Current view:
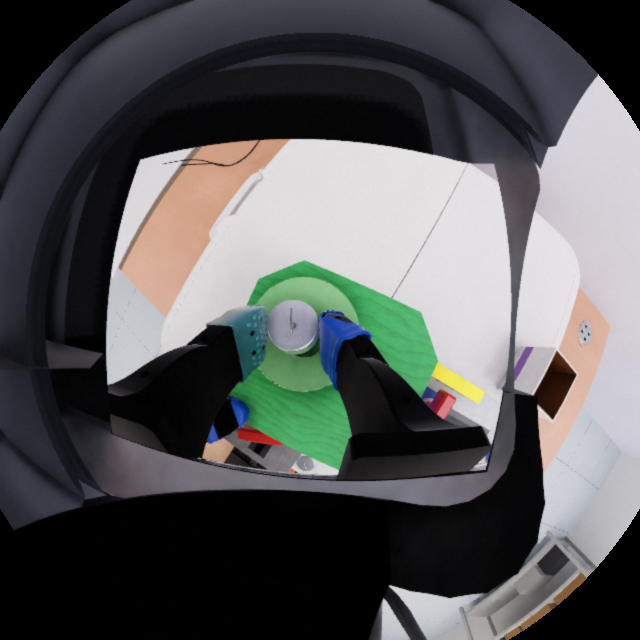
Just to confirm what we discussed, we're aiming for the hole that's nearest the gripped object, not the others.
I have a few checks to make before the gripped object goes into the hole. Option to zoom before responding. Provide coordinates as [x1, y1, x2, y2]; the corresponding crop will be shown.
[250, 280, 350, 380]
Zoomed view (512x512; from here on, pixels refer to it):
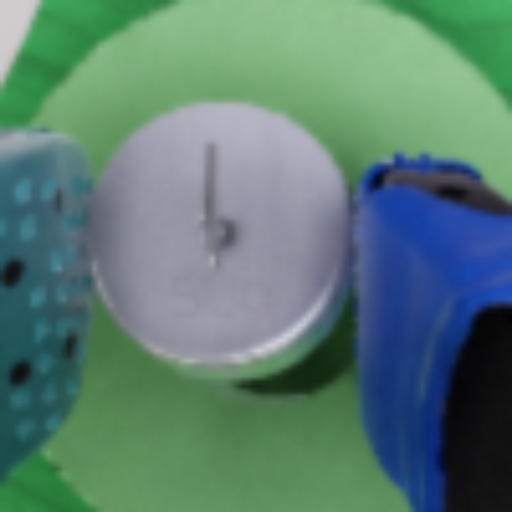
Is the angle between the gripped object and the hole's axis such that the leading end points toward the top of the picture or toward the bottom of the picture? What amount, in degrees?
down, 8.5°
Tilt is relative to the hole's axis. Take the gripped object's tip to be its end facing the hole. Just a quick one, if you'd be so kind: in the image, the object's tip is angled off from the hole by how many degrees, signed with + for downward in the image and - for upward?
+8.5°
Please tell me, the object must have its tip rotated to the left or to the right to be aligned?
To the right.
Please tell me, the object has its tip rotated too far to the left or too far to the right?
Too far to the left.
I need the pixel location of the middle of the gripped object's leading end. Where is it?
(231, 260)
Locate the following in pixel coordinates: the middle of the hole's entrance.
(259, 276)
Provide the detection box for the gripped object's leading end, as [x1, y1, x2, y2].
[111, 142, 353, 381]
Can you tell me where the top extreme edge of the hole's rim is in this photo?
(260, 149)
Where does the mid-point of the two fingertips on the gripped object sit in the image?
(229, 203)
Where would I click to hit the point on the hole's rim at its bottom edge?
(259, 404)
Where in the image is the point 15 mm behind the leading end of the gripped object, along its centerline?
(217, 230)
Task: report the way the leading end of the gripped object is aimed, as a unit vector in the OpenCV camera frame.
[-0.01, 0.22, 0.98]
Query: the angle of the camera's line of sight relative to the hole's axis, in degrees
12.5°
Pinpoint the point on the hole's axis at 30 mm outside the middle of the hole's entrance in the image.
(188, 270)
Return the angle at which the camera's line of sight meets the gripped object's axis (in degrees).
11.3°
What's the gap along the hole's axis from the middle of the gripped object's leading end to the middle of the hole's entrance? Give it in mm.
Can't tell exactly when looking along the axis: probably 9 to 25 mm. A look from the side would settle it.
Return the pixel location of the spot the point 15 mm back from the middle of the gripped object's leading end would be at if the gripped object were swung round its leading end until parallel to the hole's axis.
(192, 254)
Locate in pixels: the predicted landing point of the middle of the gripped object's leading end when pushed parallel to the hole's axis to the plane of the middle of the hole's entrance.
(266, 264)
